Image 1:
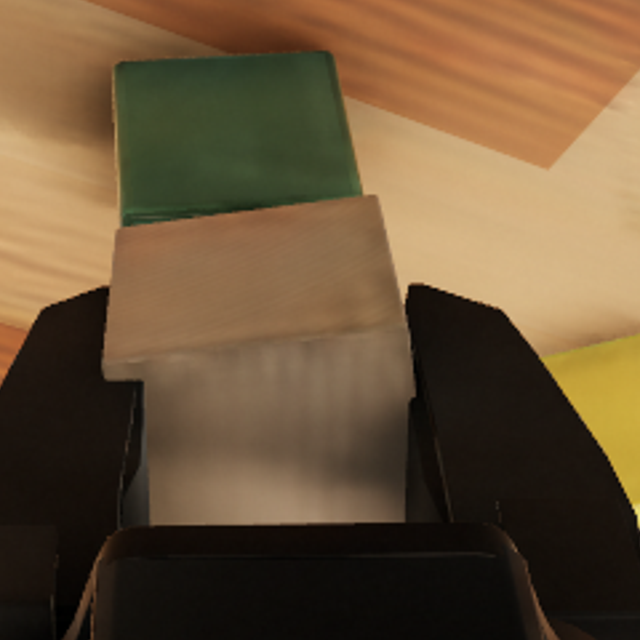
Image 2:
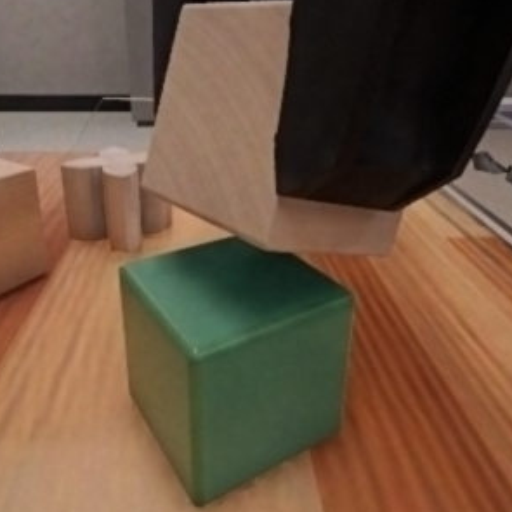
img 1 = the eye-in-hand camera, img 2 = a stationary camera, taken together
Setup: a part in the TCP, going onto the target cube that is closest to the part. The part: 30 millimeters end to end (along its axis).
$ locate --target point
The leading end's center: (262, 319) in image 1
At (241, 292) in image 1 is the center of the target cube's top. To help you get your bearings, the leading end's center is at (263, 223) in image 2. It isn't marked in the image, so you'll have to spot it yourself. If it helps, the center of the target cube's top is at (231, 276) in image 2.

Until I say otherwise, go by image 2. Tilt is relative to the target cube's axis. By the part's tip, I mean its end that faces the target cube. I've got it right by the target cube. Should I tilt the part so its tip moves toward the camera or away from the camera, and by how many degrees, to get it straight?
Tip away from the camera, 14°
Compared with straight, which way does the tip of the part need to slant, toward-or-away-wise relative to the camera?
Away from the camera
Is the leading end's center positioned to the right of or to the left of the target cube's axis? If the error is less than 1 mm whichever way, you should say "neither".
Right
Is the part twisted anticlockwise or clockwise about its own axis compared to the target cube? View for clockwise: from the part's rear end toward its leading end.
Anticlockwise
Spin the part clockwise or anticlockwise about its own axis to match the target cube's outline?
Clockwise
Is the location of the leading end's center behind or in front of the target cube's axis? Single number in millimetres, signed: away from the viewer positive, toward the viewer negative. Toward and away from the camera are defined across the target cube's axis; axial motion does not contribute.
1.5
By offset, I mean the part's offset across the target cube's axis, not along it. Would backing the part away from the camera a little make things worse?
Yes
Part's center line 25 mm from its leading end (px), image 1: (270, 441)
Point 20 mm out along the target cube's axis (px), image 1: (258, 423)
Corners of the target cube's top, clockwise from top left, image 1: (120, 213), (368, 201), (351, 362), (127, 374)
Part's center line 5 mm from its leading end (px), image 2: (271, 193)
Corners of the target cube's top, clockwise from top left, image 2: (114, 262), (257, 226), (360, 293), (190, 356)
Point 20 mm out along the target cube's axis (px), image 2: (232, 157)
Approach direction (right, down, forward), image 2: [-0.01, 0.93, 0.36]
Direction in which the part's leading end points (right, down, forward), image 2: [-0.25, 0.96, 0.12]
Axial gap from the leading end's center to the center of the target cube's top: 8.8 mm
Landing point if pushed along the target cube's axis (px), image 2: (261, 272)
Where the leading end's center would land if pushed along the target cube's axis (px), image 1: (254, 263)
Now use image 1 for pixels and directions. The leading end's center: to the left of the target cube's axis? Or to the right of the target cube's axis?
Right
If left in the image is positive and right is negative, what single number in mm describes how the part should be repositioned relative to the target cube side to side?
+2.0 mm
